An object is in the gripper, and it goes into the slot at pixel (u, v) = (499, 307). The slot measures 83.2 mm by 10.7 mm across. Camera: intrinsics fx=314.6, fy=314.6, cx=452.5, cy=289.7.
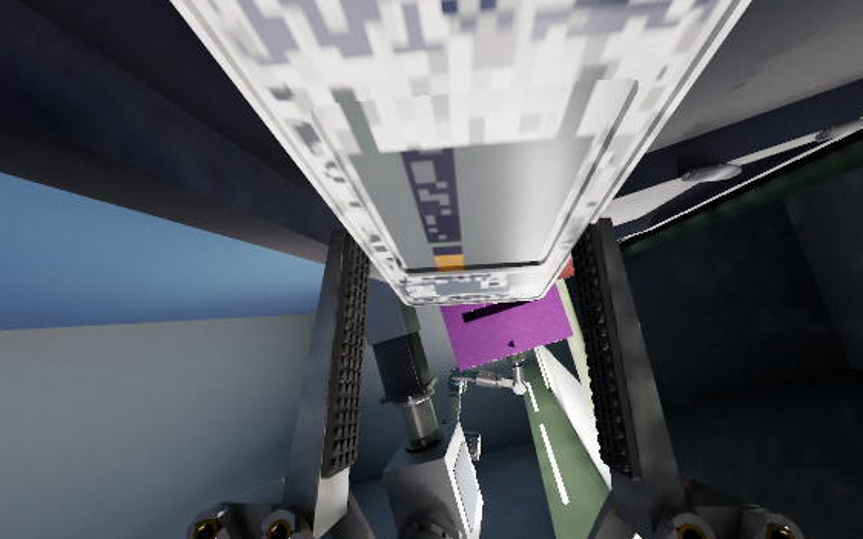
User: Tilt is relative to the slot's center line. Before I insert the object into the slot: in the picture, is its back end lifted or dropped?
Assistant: Lifted

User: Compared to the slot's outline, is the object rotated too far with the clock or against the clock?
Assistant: with

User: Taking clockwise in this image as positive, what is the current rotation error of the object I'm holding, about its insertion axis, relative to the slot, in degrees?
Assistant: +14°

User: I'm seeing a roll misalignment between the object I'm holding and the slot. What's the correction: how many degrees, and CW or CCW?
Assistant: 14° CCW

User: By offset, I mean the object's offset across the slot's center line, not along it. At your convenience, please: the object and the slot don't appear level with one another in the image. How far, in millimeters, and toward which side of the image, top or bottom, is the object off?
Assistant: Toward the top, 3 mm

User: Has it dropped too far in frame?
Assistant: No

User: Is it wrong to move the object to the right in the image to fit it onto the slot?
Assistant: No

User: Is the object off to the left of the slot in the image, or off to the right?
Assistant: It's off to the left.
